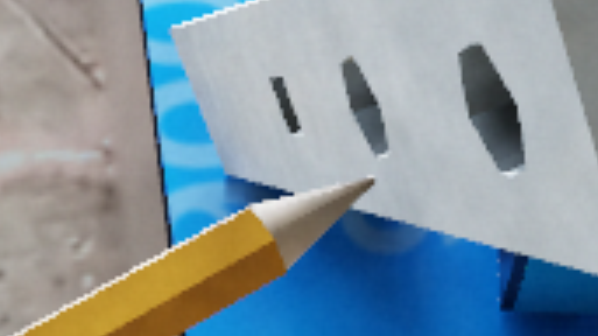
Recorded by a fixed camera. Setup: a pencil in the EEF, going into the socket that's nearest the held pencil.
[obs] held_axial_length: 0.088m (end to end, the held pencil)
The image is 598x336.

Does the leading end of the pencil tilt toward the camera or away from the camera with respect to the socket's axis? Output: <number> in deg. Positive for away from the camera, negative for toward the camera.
4

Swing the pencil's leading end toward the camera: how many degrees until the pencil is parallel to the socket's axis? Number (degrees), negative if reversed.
4

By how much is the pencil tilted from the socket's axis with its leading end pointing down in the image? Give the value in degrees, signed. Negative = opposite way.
-7

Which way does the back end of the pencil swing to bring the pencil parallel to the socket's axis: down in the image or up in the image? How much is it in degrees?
Up, 7°

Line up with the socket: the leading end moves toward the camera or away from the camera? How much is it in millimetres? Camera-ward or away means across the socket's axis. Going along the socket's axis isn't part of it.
Toward, 0.2 mm
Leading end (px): (374, 179)
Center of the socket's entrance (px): (364, 108)
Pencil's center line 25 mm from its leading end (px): (137, 312)
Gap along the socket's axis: 1.5 mm
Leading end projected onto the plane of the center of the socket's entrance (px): (389, 173)
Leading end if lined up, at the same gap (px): (349, 114)
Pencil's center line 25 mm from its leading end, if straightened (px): (118, 278)
